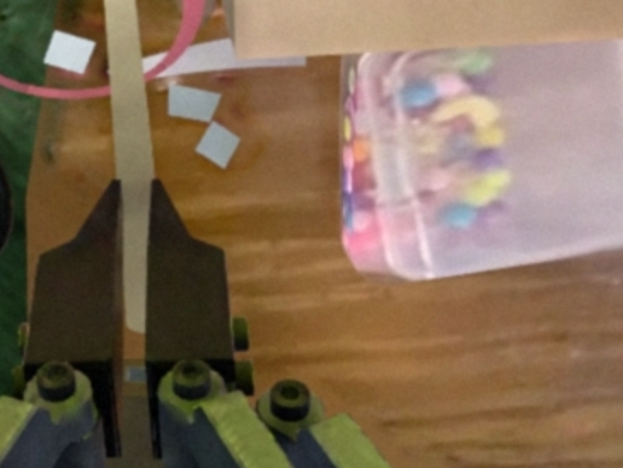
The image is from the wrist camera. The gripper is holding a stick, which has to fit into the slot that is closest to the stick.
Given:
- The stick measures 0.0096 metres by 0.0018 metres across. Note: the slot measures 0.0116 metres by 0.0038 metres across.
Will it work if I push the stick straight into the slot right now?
No. Tilt the stick's tail end 5° away from the viewer, pivoting on its leading end. Turn it 6° clockwise, as seen from its tail end. Move the stick 2 mm toward the viewer. Then slide it straight in.
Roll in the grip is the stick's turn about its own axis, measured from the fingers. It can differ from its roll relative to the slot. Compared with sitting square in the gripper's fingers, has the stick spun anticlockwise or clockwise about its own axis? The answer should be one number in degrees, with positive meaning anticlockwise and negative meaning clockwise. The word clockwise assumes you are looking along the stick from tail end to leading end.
0
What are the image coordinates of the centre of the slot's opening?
(152, 374)
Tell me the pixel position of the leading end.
(148, 330)
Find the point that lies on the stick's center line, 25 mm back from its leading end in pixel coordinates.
(142, 260)
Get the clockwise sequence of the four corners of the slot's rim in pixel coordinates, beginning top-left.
(128, 367), (178, 369), (177, 382), (127, 380)
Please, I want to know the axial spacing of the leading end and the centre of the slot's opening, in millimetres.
14
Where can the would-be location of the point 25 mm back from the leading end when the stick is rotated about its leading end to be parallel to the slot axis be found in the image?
(141, 252)
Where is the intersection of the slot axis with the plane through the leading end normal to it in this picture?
(149, 336)
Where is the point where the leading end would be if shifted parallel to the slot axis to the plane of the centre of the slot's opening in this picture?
(152, 368)
